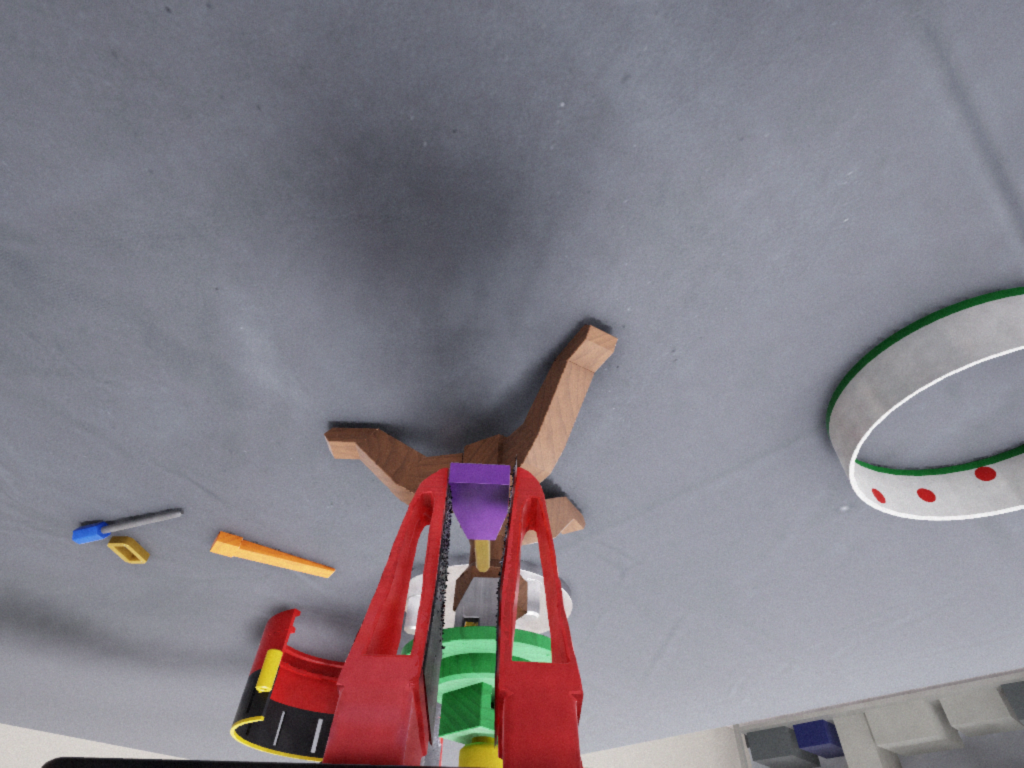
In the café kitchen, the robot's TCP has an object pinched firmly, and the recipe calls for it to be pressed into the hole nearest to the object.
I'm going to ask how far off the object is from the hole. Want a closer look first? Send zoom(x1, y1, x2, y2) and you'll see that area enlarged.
zoom(400, 500, 560, 660)
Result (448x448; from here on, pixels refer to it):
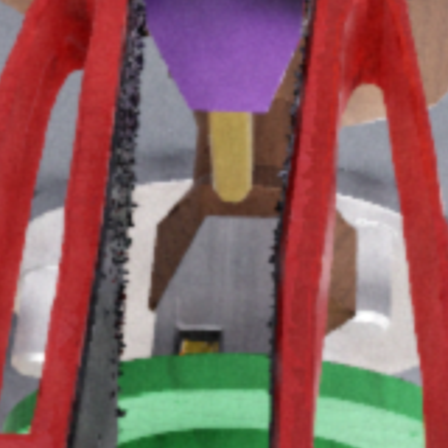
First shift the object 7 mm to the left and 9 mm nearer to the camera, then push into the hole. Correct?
No. Swing the object's back end 9 degrees further from the camera, pivoting on its leading end. Then make that move, and push it straight in.
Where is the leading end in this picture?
(233, 184)
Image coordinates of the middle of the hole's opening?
(197, 349)
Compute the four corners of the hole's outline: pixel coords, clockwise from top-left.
(179, 327), (220, 329), (217, 371), (175, 369)
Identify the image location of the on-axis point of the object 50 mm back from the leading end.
(227, 29)
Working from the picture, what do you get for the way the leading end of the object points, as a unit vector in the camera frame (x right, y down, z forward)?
[-0.03, 0.59, 0.81]
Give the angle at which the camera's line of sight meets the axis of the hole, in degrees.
22 degrees
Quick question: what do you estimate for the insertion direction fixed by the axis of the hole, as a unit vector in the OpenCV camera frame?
[0.00, 0.71, 0.71]
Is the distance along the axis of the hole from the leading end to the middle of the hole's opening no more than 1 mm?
No
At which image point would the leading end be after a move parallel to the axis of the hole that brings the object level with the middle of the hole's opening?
(239, 282)
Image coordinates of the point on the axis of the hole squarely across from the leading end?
(186, 254)
